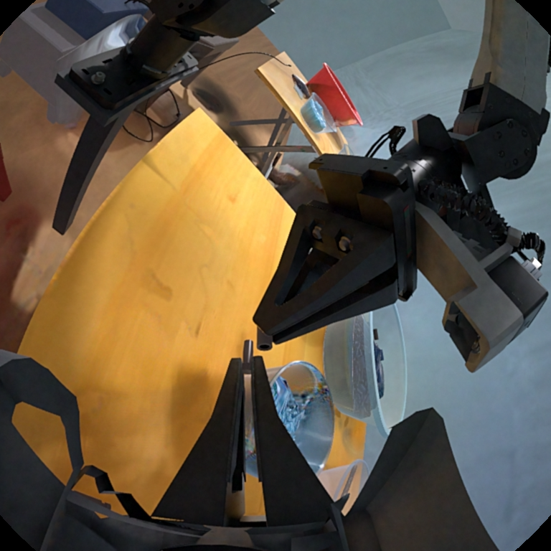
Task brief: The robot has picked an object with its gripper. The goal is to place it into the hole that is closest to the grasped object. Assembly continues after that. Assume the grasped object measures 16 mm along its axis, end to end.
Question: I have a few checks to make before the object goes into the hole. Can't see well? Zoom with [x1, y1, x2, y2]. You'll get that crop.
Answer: [190, 290, 290, 390]
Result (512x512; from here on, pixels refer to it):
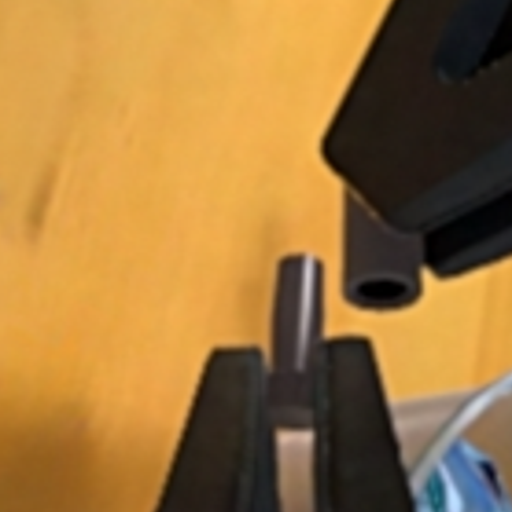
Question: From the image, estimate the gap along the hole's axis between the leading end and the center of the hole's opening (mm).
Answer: 3.2 mm
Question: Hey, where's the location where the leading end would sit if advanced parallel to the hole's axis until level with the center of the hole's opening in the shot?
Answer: [302, 236]
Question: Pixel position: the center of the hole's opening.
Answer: [382, 293]
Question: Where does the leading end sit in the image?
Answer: [300, 264]
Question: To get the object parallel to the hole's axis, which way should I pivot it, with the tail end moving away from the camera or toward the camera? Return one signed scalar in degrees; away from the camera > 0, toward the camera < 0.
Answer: -4
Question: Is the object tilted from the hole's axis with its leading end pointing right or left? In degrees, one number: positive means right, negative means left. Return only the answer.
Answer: 0
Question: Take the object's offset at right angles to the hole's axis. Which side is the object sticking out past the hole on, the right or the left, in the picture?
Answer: left
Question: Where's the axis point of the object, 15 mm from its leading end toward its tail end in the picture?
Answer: [293, 409]
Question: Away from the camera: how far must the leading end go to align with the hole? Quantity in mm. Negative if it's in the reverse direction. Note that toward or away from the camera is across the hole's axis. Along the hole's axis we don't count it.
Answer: 10.6
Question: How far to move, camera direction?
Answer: 10.6 mm away from the camera.
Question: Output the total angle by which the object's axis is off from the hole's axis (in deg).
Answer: 4 deg
